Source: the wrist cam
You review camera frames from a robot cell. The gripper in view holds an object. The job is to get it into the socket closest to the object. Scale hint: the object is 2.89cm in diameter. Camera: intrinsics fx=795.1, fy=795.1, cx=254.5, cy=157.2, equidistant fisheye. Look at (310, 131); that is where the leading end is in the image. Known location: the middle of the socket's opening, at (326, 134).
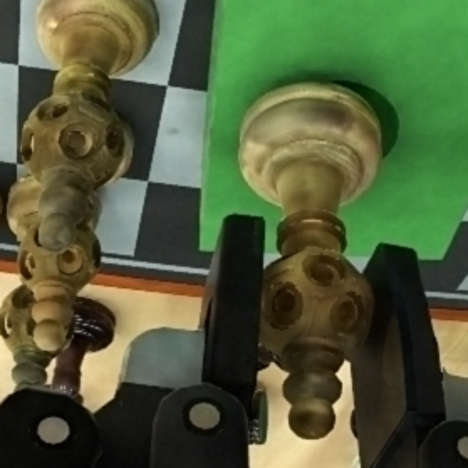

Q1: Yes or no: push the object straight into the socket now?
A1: No. Tilt the object's back end 3° to the right and 3° away from the viewer, pivoting on its leading end. Move the object 3.2 mm to the right and 6.3 mm away from the viewer. Then slide it straight in.
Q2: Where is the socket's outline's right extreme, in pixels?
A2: (399, 126)
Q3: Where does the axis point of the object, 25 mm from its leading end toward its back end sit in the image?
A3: (313, 225)
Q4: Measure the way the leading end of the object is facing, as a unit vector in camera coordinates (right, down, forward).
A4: [0.03, -0.71, 0.70]
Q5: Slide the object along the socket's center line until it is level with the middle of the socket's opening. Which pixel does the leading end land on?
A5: (309, 115)
